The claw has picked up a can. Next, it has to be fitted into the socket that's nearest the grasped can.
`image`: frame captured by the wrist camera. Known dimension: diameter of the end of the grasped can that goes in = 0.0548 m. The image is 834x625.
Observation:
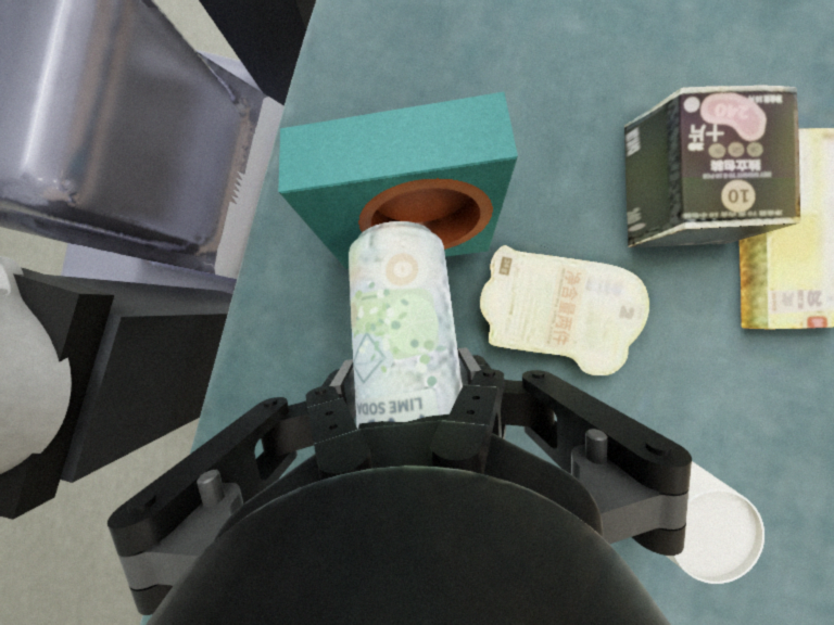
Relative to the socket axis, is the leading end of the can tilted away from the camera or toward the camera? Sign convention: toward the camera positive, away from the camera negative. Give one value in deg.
+1

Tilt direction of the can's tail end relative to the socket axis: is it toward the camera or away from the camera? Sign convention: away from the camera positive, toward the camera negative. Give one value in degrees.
+1

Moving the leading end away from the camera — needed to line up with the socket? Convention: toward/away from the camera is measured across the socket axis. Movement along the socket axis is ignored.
no

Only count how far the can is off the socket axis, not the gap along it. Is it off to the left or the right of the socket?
left

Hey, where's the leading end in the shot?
[395, 240]

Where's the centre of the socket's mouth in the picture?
[425, 223]

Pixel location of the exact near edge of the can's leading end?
[391, 220]

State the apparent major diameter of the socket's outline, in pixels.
110 px

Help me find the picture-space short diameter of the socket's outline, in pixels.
59 px

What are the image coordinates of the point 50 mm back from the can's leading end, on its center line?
[403, 323]

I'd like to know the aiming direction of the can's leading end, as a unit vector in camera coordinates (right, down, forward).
[-0.10, -0.97, 0.24]

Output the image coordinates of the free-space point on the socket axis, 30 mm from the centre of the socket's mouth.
[431, 273]

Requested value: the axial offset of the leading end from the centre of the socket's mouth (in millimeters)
3.7 mm

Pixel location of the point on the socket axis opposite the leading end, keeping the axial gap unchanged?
[426, 229]

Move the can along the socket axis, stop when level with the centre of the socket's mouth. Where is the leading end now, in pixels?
[395, 234]
